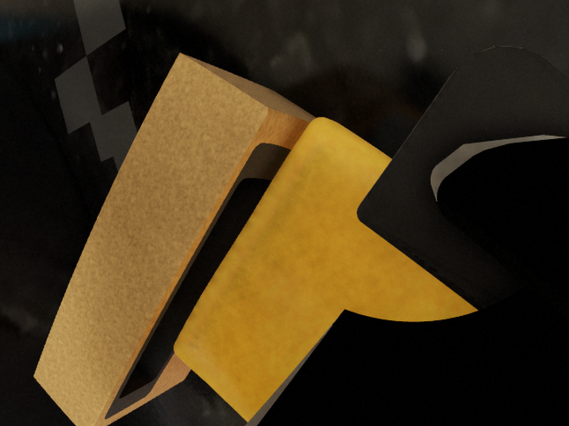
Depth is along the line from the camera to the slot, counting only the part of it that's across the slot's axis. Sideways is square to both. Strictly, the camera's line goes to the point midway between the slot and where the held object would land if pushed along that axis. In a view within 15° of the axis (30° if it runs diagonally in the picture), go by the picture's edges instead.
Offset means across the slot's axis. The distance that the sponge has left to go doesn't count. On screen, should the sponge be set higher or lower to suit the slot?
lower
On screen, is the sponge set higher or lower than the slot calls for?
higher
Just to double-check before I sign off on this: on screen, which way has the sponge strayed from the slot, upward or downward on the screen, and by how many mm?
Upward, 23.2 mm
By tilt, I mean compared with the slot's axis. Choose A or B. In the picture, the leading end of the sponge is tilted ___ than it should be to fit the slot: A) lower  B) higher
B
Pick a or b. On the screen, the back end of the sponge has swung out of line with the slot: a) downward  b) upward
a
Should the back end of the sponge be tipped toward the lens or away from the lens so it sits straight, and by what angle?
Away from the lens, 3°
